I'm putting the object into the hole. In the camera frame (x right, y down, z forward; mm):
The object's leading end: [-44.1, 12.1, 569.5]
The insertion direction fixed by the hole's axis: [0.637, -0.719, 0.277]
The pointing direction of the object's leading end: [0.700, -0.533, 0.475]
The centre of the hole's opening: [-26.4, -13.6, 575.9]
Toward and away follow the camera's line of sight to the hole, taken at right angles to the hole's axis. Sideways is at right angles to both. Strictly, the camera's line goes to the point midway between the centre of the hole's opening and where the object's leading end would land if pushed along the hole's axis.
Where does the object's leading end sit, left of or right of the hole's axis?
right

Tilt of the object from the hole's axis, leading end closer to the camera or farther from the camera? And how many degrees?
12° farther

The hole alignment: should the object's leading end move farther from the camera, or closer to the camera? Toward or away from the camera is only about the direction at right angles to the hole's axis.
closer

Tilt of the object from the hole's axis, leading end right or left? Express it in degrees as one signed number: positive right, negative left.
10
